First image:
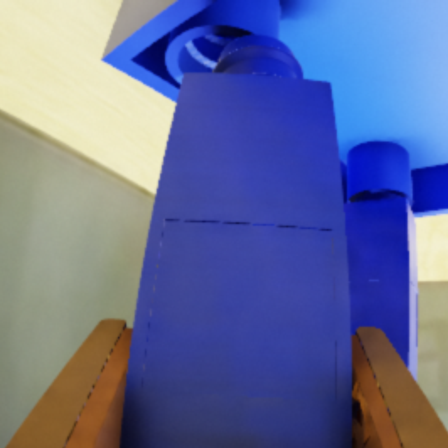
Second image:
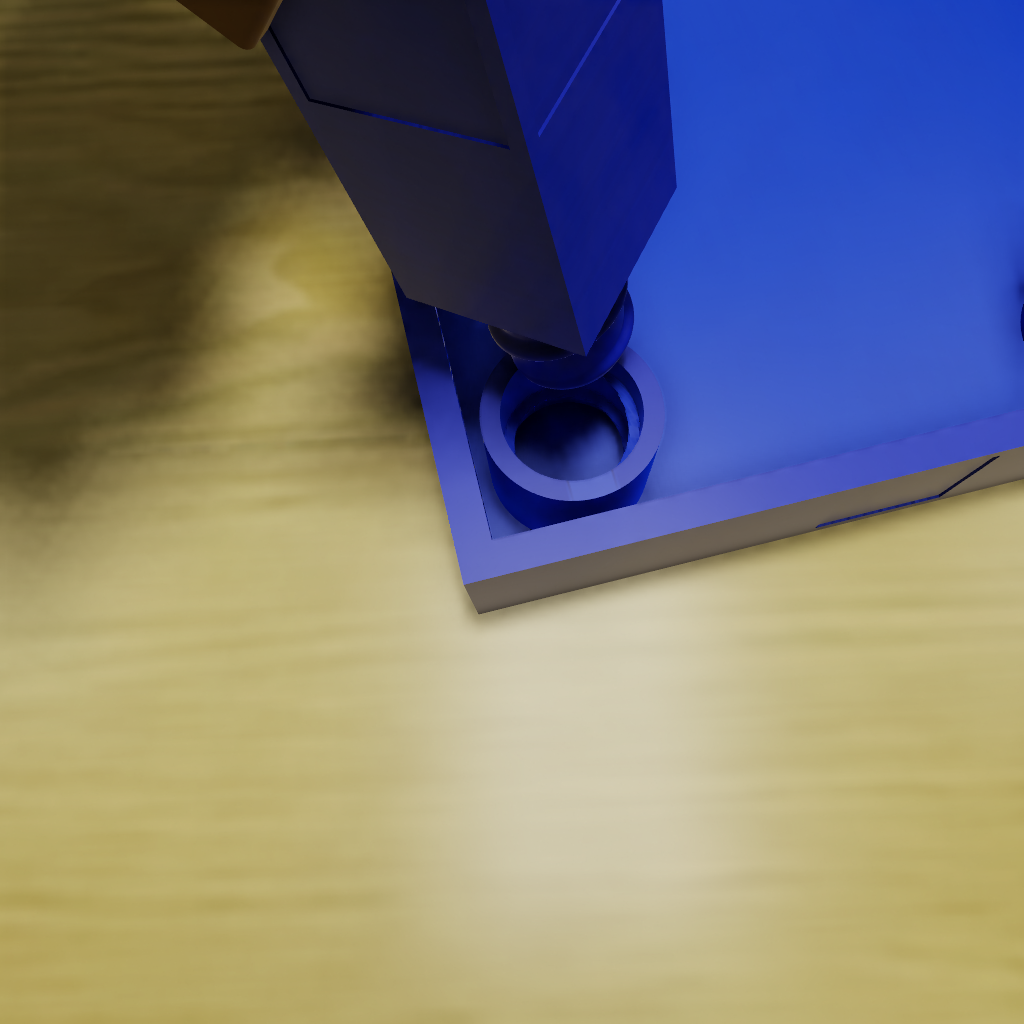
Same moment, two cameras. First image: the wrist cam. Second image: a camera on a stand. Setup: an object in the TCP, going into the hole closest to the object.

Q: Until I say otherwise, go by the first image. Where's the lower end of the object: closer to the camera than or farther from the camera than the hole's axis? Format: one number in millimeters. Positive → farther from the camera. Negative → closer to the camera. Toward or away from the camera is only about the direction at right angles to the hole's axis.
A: -6.2
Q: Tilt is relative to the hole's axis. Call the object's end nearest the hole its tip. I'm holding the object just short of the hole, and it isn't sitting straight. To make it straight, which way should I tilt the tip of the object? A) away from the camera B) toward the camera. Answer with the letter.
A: B
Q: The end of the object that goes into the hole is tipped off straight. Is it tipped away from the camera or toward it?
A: away
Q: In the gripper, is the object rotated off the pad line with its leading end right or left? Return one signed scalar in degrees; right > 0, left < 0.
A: 1.1
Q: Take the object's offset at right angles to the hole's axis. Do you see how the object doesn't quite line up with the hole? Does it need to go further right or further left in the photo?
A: It needs to go further left.
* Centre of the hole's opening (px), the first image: (221, 64)
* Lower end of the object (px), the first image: (257, 64)
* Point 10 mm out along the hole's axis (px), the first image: (217, 90)
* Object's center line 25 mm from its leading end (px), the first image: (253, 125)
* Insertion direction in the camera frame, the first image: [0.07, -0.99, 0.12]
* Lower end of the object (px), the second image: (568, 340)
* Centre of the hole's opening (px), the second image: (571, 412)
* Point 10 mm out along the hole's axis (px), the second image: (573, 388)
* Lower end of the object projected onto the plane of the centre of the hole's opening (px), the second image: (568, 351)
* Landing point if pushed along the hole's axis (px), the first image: (258, 53)
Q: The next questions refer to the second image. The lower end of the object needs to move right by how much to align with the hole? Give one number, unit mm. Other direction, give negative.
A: 1.0
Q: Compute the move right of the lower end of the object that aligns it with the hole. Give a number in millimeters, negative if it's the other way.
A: 1.0
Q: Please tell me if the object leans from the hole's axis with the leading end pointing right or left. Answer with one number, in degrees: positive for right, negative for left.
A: 10.9
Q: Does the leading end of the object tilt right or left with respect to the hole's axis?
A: Right
